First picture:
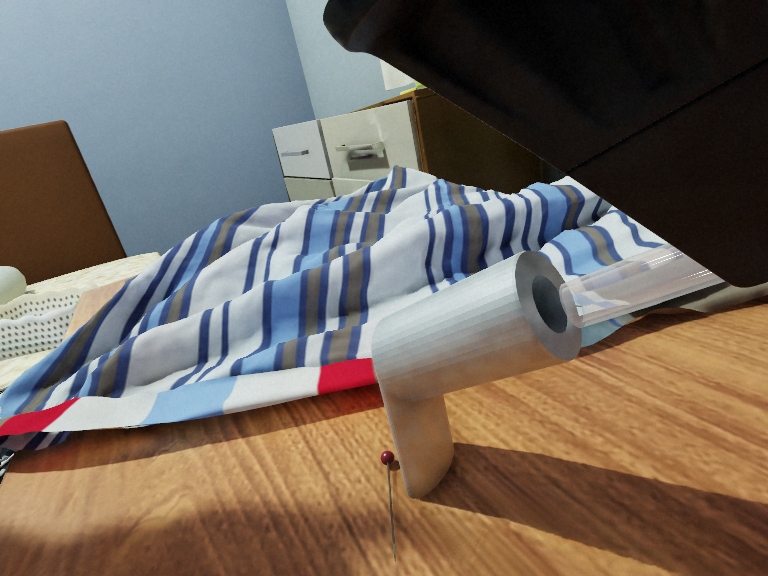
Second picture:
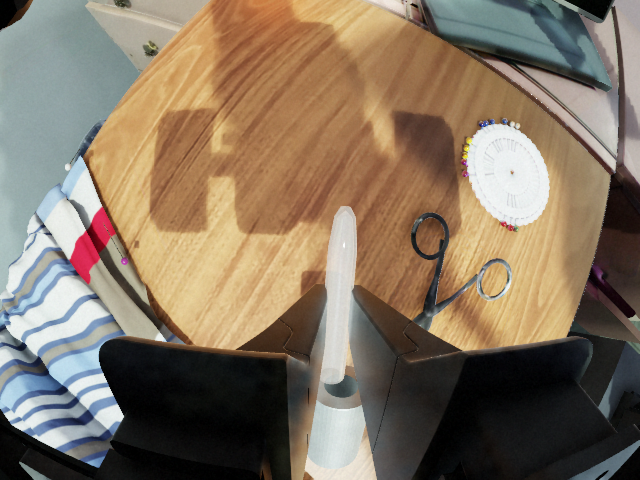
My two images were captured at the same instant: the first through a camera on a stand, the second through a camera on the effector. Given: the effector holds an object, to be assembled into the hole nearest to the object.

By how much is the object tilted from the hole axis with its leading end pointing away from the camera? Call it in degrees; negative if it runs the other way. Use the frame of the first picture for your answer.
0

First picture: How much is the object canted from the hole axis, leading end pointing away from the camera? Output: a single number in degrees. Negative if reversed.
0

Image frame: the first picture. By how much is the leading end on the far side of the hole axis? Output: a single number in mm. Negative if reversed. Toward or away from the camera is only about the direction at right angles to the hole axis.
5

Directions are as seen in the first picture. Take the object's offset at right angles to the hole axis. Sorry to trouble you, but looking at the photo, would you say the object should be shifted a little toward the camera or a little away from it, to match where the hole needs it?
toward

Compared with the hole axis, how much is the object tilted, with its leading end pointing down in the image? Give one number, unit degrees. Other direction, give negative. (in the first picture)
0
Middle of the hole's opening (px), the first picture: (550, 303)
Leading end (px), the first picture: (572, 305)
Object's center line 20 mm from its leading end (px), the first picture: (668, 271)
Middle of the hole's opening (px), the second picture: (341, 385)
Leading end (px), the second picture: (330, 375)
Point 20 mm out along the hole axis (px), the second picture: (346, 347)
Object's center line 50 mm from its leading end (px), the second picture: (341, 261)
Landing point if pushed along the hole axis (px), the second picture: (330, 379)
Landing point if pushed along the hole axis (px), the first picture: (563, 308)

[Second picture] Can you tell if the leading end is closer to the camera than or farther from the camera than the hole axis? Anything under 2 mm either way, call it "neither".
Farther

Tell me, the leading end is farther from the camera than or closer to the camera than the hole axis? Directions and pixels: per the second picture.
Farther
